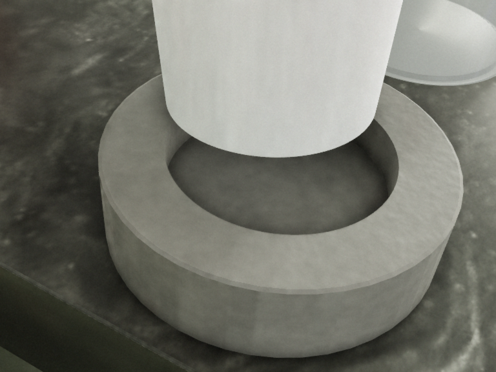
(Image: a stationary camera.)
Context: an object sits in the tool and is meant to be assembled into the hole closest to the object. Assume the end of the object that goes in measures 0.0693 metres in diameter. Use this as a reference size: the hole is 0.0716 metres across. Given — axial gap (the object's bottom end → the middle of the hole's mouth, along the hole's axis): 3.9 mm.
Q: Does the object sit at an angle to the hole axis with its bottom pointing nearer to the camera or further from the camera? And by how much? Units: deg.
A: 5 degrees nearer
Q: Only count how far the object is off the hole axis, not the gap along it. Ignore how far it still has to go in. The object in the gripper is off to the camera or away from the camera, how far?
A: Away from the camera, 20 mm.
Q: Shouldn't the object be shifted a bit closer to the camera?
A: Yes
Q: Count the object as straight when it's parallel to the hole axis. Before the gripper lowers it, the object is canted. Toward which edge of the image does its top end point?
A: Left
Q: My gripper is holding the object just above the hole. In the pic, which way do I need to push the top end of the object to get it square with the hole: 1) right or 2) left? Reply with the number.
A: 1
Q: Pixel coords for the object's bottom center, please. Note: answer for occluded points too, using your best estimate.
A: (270, 99)
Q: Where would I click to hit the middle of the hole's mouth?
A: (281, 148)
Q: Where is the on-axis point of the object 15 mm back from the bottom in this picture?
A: (272, 56)
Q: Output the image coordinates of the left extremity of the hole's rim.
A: (166, 134)
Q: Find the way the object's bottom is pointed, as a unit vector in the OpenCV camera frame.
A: [-0.02, 0.79, 0.61]
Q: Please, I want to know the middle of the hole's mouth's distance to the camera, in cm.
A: 20.4 cm
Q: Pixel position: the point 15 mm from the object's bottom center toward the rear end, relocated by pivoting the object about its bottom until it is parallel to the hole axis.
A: (275, 59)
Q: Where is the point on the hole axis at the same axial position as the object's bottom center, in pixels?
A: (283, 138)
